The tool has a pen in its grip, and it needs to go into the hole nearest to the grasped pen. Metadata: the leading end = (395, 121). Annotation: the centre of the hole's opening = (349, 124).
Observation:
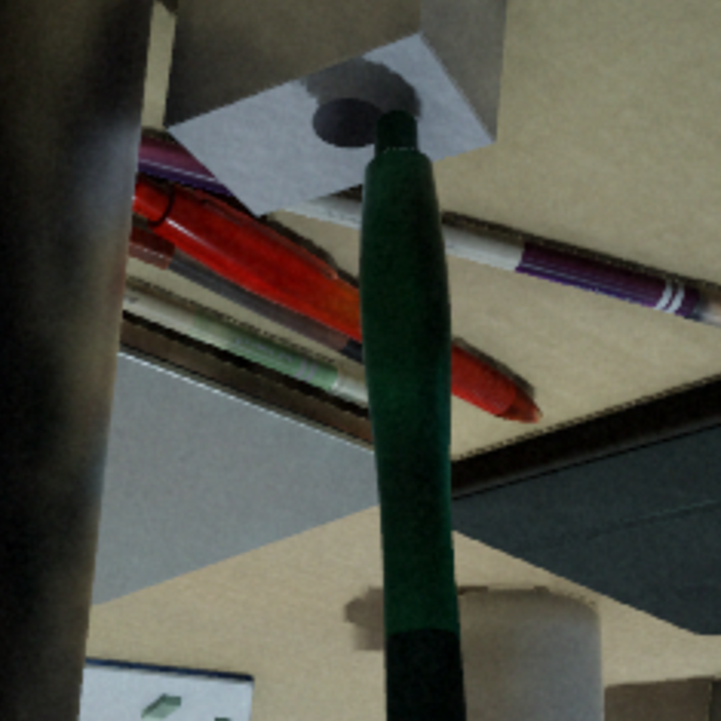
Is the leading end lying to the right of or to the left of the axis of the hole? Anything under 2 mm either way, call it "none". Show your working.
Leading end at (395, 121), hole at (349, 124)
Gap along the axis ≈ 1.3 mm
Pushed straight in, it lands at (396, 114)
Its miss has a component of 45.4 px to the right
Scale that way ≈ 6.16 px/mm
Offset = 45.4 / 6.16 = 7.4 mm
Answer: right
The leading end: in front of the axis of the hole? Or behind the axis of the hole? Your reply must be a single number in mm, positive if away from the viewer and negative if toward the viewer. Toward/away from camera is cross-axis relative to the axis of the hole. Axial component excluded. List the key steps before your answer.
Leading end at (395, 121), hole at (349, 124)
Gap along the axis ≈ 1.3 mm
Pushed straight in, it lands at (396, 114)
Its miss has a component of 12.7 px toward the viewer
Scale that way ≈ 4.09 px/mm
Offset = 12.7 / 4.09 = 3.1 mm
Answer: -3.1
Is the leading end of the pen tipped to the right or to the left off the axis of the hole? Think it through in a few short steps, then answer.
Leading end at (395, 121)
50 mm back along its center line: (409, 401)
If it were straight, that would be at (367, 413)
The difference has a component of 39.6 px to the right
At about 6.56 px/mm, that's 39.6 / 6.56 = 6.0 mm
Its rear end leans asin(6.0 / 50) = 7° that way, so its leading end points to the left
Answer: left
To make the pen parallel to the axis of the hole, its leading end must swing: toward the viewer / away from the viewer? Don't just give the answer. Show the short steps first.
If it were straight, the pen would be seen about 54° from end-on
It's seen about 50° from end-on
Its rear end leans 54 - 50 = 4° toward the viewer, so its leading end points away from the viewer
Answer: toward
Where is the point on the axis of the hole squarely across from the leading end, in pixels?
(348, 131)
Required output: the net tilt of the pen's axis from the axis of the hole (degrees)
8
